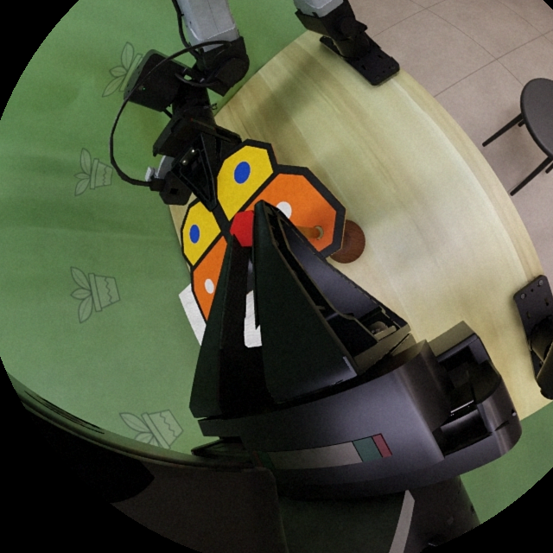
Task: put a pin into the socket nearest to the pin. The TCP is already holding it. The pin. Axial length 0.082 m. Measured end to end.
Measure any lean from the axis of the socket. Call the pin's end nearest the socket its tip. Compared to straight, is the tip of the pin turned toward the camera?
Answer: No

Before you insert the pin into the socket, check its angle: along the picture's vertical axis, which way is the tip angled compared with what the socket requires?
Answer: Down

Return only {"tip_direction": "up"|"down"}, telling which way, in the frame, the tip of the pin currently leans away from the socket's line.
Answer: {"tip_direction": "down"}

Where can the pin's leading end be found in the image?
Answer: [315, 233]

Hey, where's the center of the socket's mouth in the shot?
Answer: [317, 232]

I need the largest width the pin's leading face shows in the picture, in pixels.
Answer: 11 px

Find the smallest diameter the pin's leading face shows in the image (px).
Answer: 10 px

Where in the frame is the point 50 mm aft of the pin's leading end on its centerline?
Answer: [281, 231]

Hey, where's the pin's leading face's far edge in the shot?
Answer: [310, 233]

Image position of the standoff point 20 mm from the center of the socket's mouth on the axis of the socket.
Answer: [304, 232]

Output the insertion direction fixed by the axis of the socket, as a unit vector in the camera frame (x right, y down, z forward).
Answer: [0.45, -0.02, 0.89]

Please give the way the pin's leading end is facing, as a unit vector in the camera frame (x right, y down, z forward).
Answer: [0.39, 0.00, 0.92]

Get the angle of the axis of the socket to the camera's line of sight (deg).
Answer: 25 deg

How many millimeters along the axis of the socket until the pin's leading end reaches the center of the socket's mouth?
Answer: 0.7 mm

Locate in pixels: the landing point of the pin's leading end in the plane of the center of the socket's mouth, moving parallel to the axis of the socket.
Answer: [316, 233]

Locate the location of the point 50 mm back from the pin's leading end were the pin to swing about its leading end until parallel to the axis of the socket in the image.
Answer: [276, 233]
